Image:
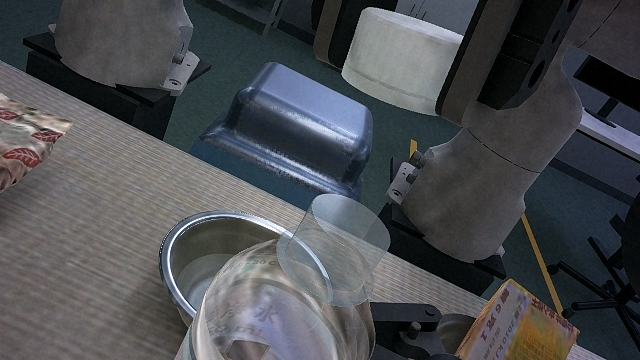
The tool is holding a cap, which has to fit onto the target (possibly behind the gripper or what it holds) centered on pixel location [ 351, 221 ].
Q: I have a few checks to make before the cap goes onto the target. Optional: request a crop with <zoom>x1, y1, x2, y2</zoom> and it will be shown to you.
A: <zoom>180, 0, 520, 340</zoom>
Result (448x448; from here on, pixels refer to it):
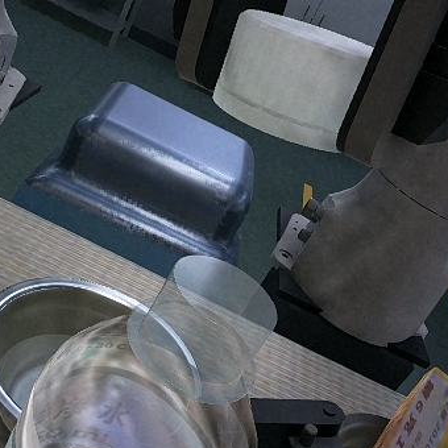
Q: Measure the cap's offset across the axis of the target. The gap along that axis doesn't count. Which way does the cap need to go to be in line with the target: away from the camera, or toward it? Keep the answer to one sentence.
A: It needs to go toward the camera.
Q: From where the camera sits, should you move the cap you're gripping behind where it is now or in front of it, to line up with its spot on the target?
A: In front
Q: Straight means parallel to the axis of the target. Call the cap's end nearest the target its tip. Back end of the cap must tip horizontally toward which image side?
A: Right
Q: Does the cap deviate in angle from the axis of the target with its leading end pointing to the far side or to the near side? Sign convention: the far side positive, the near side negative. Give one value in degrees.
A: 0
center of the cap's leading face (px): [289, 120]
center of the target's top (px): [226, 292]
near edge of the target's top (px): [210, 320]
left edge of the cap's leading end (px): [214, 92]
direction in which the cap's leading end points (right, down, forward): [-0.28, 0.85, 0.44]
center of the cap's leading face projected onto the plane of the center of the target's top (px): [203, 268]
